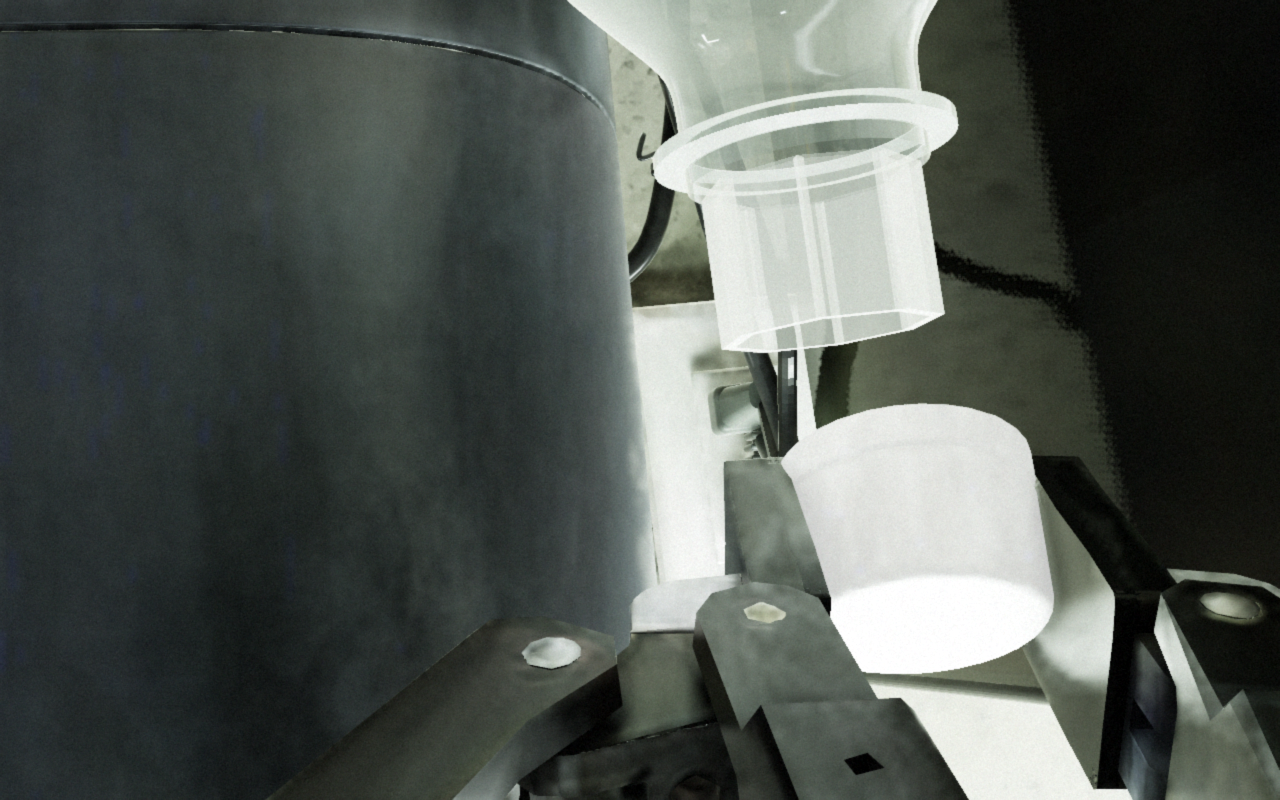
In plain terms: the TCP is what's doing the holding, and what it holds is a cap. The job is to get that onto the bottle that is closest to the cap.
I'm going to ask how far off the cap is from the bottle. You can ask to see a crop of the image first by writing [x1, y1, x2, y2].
[670, 100, 1220, 650]
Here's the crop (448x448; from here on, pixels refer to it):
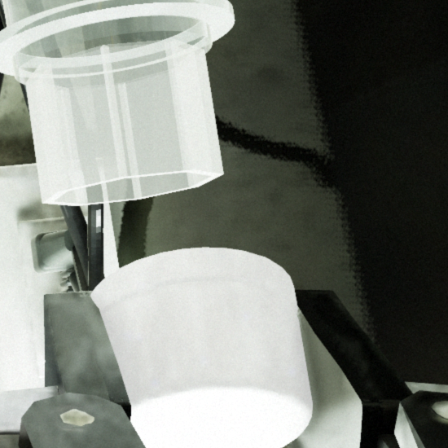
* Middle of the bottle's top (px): [131, 189]
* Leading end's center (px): [189, 301]
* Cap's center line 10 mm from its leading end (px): [197, 364]
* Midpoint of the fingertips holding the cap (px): [183, 355]
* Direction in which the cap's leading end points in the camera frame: [-0.02, -0.84, 0.54]
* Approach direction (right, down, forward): [-0.13, -0.99, 0.10]
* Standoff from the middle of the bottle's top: 15 mm
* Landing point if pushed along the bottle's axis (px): [173, 197]
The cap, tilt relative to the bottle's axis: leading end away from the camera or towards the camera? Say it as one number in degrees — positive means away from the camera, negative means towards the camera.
27
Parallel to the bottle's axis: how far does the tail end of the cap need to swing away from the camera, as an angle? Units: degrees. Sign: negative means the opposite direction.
27
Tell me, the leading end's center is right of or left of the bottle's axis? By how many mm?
5 mm right
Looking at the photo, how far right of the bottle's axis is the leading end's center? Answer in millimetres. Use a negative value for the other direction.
5
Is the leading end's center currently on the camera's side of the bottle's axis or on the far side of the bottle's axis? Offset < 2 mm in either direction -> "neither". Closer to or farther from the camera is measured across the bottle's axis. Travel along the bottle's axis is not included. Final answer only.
Far side
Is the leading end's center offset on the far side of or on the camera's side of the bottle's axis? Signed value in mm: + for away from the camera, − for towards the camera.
15
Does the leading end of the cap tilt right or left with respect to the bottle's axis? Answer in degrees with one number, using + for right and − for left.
1
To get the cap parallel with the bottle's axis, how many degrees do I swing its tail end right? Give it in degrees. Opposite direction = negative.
1
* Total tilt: 28°
